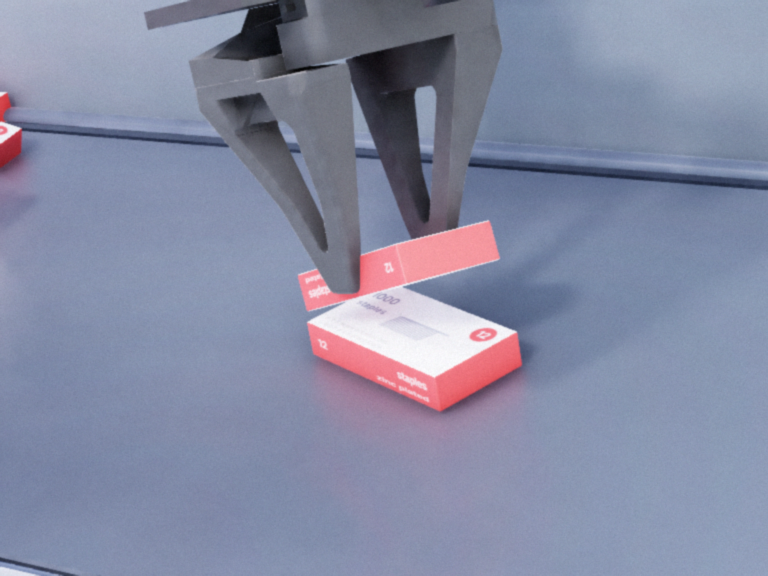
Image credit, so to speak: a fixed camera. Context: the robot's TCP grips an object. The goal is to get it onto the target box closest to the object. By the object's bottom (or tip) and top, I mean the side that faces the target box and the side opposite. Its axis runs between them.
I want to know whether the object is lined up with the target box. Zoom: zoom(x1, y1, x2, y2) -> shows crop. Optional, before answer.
zoom(270, 100, 660, 490)
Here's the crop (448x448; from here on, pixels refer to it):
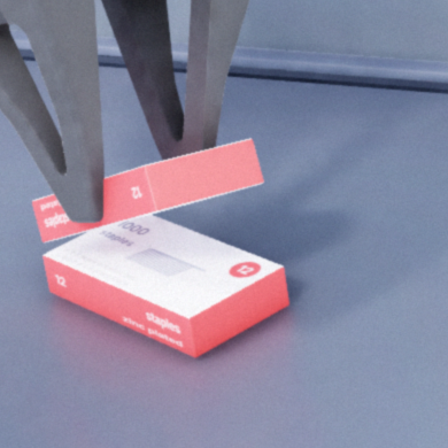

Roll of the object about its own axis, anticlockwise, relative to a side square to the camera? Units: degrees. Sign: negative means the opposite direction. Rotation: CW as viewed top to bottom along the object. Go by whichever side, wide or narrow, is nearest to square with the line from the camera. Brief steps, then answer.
Across its bottom, its midline runs from [96, 228] to [202, 200]
Square to the camera, that would run from [88, 230] to [211, 197]
So it's rolled about 31° anticlockwise
So: 31

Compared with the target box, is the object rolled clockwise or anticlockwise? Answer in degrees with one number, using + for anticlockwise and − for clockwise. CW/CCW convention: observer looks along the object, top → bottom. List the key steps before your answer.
Across its bottom, its midline runs from [96, 228] to [202, 200]
Matched to the target box, that would run from [98, 227] to [200, 200]
So it's rolled about 4° clockwise
So: -4

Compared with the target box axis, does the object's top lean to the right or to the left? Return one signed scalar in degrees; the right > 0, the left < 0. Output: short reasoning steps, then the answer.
Bottom at [150, 214]
10 mm back along its center line: [141, 180]
If it were straight, that would be at [144, 182]
The difference has a component of 3.3 px to the left
At about 3.53 px/mm, that's 3.3 / 3.53 = 0.9 mm
Its top leans asin(0.9 / 10) = 5° that way, so its bottom points to the right
So: -5

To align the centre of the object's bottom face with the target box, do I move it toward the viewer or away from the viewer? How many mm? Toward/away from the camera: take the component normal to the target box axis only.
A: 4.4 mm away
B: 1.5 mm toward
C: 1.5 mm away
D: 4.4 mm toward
A

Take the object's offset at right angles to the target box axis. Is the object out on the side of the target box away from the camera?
No

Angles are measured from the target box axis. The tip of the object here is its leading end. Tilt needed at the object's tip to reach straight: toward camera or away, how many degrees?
Away, 26°

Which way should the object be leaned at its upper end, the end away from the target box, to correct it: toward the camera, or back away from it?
Toward the camera

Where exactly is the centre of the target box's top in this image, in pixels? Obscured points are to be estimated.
[160, 259]

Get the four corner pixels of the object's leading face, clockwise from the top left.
[42, 243], [156, 211], [265, 182], [144, 216]

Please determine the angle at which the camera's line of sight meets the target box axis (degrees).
63°

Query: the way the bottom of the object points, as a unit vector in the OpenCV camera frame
[0.26, 0.97, -0.01]

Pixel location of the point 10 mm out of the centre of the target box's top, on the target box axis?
[154, 229]

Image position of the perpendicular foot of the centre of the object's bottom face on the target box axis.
[151, 207]

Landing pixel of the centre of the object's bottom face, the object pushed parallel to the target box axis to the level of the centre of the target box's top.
[159, 266]

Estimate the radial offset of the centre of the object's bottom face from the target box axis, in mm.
4.4 mm
